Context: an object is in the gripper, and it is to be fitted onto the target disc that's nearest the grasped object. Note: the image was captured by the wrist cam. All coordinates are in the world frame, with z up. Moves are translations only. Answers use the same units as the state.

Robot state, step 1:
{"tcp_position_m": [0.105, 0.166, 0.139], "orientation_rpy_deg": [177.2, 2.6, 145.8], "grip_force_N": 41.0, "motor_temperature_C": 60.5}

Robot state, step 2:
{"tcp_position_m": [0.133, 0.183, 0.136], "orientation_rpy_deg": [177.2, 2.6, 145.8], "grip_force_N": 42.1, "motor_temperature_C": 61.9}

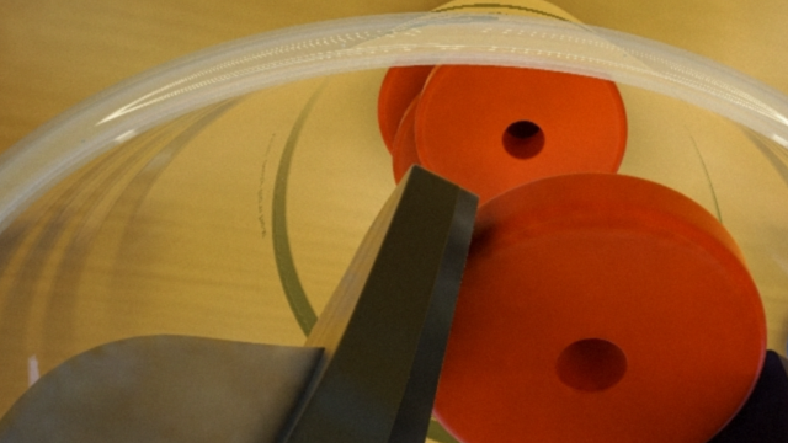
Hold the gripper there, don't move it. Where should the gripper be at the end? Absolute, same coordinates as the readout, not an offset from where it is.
[0.133, 0.183, 0.136]

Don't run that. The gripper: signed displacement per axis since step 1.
[0.028, 0.017, -0.003]
